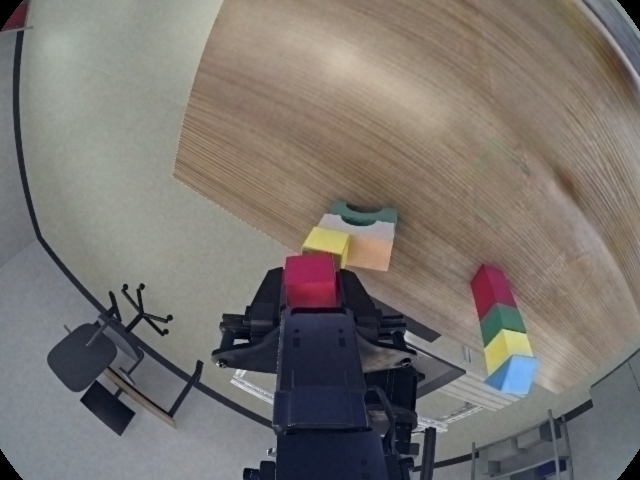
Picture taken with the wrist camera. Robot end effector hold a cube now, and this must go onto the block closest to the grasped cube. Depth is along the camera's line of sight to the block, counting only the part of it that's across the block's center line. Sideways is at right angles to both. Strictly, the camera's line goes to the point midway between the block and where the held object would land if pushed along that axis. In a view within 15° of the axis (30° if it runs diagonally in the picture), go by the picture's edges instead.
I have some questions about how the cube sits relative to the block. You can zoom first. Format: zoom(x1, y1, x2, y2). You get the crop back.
zoom(260, 180, 370, 290)
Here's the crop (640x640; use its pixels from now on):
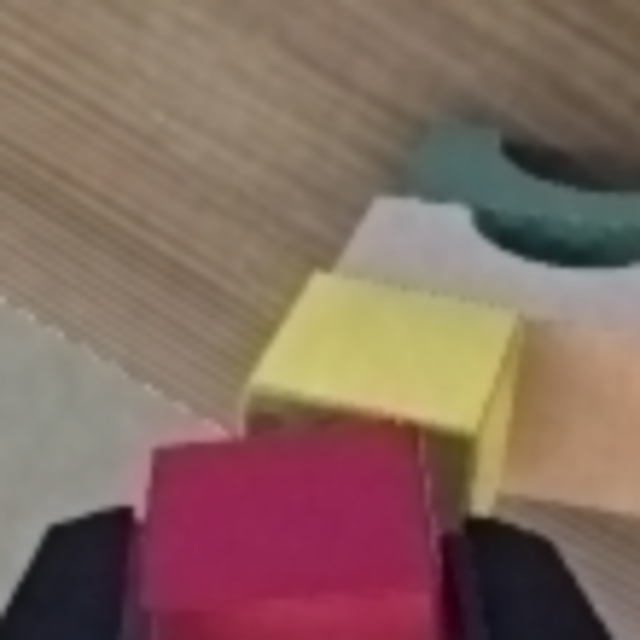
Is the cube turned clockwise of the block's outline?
No.
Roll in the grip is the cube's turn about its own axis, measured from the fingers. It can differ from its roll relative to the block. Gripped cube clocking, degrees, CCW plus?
+9°
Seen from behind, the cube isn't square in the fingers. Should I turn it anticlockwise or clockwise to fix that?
clockwise
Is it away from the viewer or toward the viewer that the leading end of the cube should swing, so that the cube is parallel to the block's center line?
toward
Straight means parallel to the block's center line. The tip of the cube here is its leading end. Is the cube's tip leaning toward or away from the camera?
It's leaning away from the camera.
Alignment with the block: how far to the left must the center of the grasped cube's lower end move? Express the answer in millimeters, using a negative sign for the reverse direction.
-4.6
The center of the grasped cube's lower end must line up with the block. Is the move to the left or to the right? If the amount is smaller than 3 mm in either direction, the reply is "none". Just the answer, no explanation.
right
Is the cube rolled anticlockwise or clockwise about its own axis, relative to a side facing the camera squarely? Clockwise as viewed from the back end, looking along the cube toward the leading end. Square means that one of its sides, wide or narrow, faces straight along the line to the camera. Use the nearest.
anticlockwise
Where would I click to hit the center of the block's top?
[350, 508]
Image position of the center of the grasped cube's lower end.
[298, 529]
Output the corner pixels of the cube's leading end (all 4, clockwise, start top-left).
[151, 443], [418, 415], [435, 606], [190, 631]
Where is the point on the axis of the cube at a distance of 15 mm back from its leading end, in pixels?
[300, 610]
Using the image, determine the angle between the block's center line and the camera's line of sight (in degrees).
40°
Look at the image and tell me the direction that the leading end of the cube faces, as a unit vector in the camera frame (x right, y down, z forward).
[-0.04, -0.51, 0.86]
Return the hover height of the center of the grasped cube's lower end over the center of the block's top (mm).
6.8 mm
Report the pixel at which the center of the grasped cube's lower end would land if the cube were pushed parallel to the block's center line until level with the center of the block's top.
[315, 495]
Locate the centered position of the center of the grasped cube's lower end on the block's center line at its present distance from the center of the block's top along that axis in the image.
[334, 542]
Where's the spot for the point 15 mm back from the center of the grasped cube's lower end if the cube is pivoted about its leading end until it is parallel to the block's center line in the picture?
[259, 609]
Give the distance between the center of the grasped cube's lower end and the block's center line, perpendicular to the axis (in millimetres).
4.6 mm
